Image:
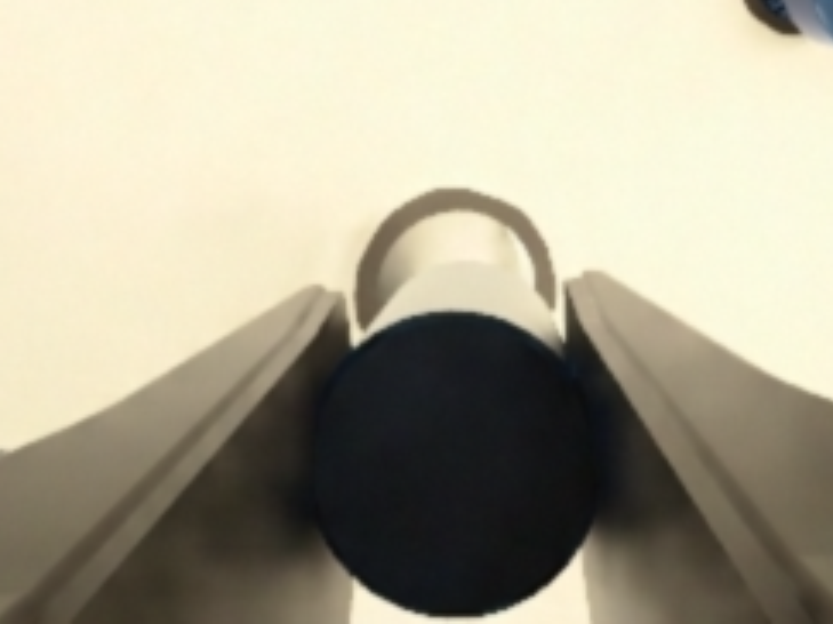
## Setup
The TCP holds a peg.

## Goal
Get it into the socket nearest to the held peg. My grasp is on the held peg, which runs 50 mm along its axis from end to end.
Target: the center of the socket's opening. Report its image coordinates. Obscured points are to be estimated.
(457, 292)
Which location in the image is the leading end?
(467, 355)
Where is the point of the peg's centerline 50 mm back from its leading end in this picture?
(453, 464)
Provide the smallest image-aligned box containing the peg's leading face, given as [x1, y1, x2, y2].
[373, 260, 561, 452]
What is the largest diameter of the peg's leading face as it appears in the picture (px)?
193 px
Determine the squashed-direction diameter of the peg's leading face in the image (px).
187 px
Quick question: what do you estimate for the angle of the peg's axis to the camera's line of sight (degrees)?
6 deg
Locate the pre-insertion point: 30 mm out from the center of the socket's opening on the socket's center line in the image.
(521, 373)
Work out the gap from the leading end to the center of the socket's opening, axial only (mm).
32 mm
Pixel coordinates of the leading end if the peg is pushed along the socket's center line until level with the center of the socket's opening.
(409, 273)
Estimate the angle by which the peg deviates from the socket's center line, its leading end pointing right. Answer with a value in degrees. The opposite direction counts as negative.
+12
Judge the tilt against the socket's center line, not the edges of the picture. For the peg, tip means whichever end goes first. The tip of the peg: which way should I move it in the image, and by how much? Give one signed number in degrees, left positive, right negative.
12°
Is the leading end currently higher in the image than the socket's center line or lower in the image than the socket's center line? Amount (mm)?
Higher, 2 mm
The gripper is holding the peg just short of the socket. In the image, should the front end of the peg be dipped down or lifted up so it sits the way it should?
up
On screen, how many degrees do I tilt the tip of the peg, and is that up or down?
9°, up
